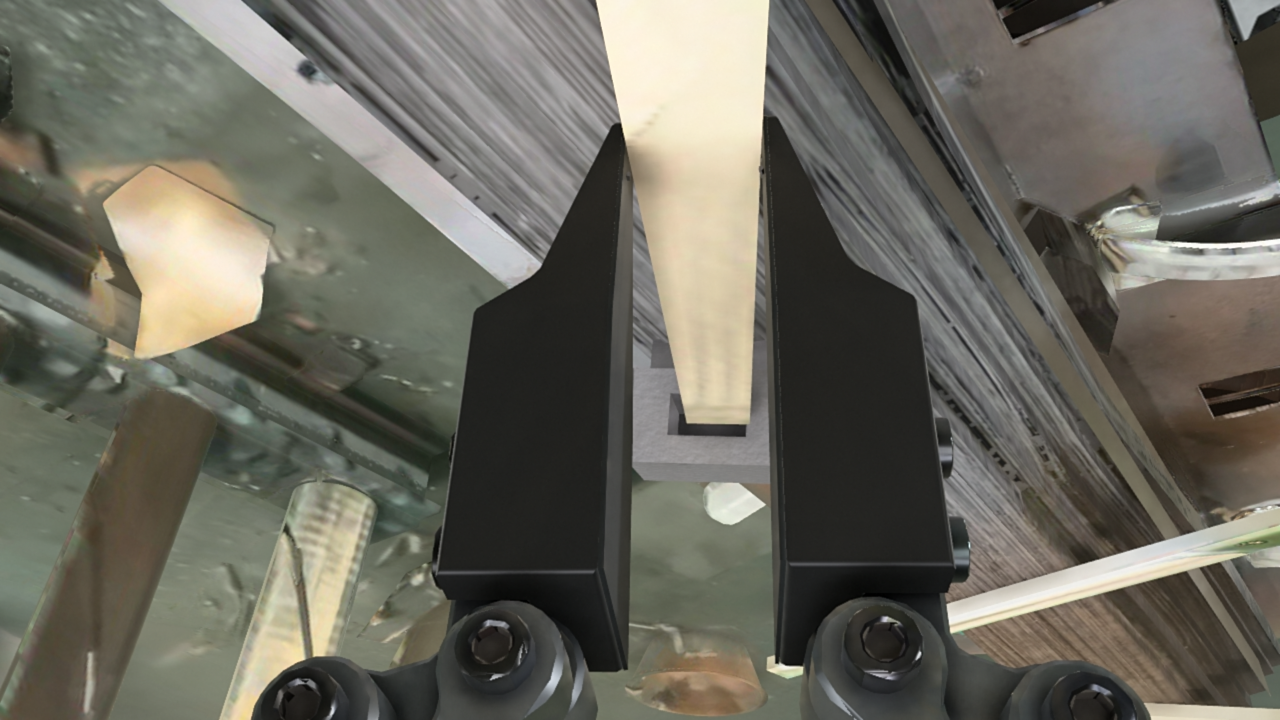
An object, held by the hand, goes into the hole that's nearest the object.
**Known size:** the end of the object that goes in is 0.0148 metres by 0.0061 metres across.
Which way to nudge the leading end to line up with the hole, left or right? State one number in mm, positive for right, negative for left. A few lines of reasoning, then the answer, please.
Leading end at [718, 411], hole at [707, 415]
Gap along the axis ≈ 2.9 mm
Pushed straight in, it lands at [719, 413]
Its miss has a component of 11.7 px right
Scale that way ≈ 4.28 px/mm
Offset = 11.7 / 4.28 = 2.7 mm
Answer: -2.7

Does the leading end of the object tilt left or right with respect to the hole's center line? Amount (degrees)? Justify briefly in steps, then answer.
Leading end at [718, 411]
50 mm back along its center line: [715, 351]
If it were straight, that would be at [708, 362]
The difference has a component of 6.9 px right
At about 5.38 px/mm, that's 6.9 / 5.38 = 1.3 mm
Its tail end leans asin(1.3 / 50) = 1° that way, so its leading end points left
Answer: Left, 1°

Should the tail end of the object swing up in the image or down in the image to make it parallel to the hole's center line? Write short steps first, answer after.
Leading end at [718, 411]
50 mm back along its center line: [715, 351]
If it were straight, that would be at [708, 362]
The difference has a component of 11.6 px up in the image
At about 5.22 px/mm, that's 11.6 / 5.22 = 2.2 mm
Its tail end leans asin(2.2 / 50) = 3° that way, so its leading end points down in the image
Answer: Down

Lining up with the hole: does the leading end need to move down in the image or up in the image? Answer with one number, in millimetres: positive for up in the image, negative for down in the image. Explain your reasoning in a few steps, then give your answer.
Leading end at [718, 411], hole at [707, 415]
Gap along the axis ≈ 2.9 mm
Pushed straight in, it lands at [719, 413]
Its miss has a component of 1.4 px up in the image
Scale that way ≈ 4.21 px/mm
Offset = 1.4 / 4.21 = 0.3 mm
Answer: -0.3

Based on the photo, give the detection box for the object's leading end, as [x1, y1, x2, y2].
[687, 398, 750, 424]

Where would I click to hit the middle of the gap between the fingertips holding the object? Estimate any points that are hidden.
[699, 131]

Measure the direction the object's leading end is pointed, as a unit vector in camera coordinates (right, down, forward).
[0.08, 0.27, 0.96]

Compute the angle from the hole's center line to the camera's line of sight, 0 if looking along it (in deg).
11°

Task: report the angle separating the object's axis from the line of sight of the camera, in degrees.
13°

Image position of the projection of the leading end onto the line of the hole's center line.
[707, 412]
